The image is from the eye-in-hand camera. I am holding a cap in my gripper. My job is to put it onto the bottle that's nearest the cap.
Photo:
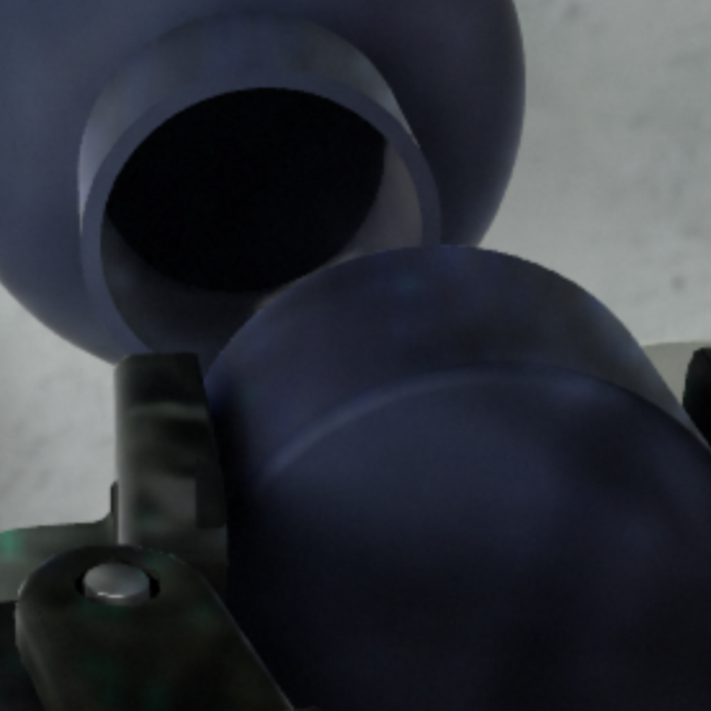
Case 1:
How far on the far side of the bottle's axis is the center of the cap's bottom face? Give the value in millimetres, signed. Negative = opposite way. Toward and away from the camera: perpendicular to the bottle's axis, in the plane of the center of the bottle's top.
+11
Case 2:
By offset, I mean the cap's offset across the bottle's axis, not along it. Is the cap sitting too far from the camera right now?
Yes
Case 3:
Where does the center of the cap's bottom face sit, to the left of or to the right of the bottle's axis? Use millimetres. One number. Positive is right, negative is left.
+8
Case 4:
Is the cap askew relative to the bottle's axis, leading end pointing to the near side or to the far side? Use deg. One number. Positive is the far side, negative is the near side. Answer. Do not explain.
+2.3
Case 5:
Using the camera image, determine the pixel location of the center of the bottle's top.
(260,241)
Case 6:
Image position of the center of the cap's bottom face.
(420,471)
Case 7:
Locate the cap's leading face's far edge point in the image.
(478,672)
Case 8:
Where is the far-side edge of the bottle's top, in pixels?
(308,397)
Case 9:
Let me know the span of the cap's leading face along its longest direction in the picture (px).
495 px
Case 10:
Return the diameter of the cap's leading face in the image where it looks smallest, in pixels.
435 px
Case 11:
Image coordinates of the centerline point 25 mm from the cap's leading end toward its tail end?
(473,614)
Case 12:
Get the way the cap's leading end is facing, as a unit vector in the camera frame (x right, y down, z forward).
[0.03, -0.38, 0.92]
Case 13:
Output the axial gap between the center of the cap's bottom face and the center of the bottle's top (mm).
35 mm
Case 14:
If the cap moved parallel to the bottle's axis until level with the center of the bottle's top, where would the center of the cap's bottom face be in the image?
(364,311)
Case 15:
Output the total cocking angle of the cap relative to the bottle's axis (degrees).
2.3°
